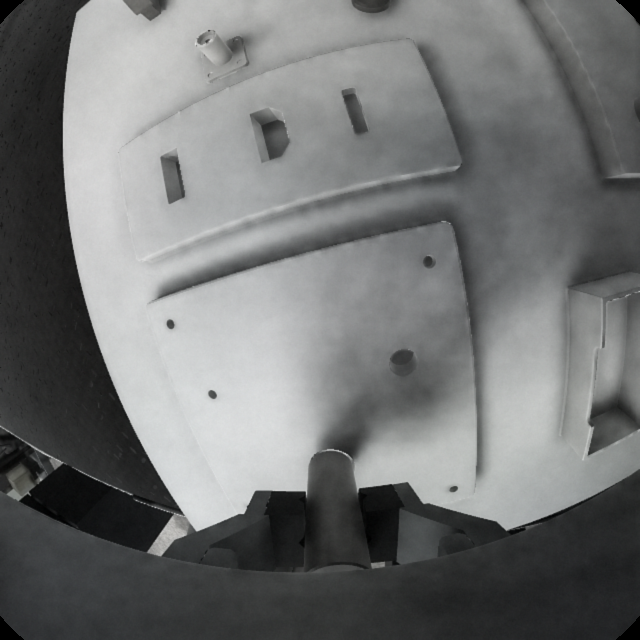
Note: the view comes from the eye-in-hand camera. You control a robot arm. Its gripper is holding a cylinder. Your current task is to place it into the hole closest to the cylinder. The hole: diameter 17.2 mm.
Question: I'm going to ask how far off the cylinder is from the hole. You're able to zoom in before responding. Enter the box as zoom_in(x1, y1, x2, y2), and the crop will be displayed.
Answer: zoom_in(170, 370, 390, 590)
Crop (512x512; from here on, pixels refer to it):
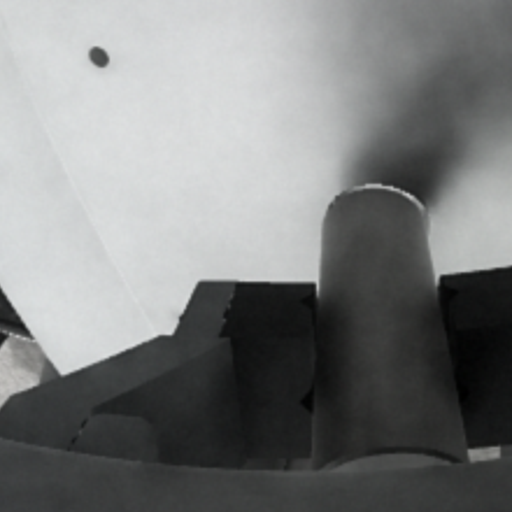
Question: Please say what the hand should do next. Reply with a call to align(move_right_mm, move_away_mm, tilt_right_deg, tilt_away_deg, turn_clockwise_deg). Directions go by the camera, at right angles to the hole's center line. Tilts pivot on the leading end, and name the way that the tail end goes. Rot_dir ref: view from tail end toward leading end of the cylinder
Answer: align(0.6, 4.2, -8, 8, 0)
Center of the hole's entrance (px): (377, 225)
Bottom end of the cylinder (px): (373, 228)
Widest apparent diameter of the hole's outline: 105 px
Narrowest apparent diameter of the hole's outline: 75 px
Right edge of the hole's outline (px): (430, 233)
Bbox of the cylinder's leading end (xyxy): [321, 186, 424, 267]
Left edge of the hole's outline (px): (325, 216)
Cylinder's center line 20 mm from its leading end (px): (379, 312)
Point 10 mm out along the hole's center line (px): (369, 266)
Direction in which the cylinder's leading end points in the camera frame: [-0.01, -0.12, 0.99]
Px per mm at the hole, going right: 6.1
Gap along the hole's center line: 0.6 cm
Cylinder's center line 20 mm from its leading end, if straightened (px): (354, 323)
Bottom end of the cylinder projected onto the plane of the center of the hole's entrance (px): (377, 206)
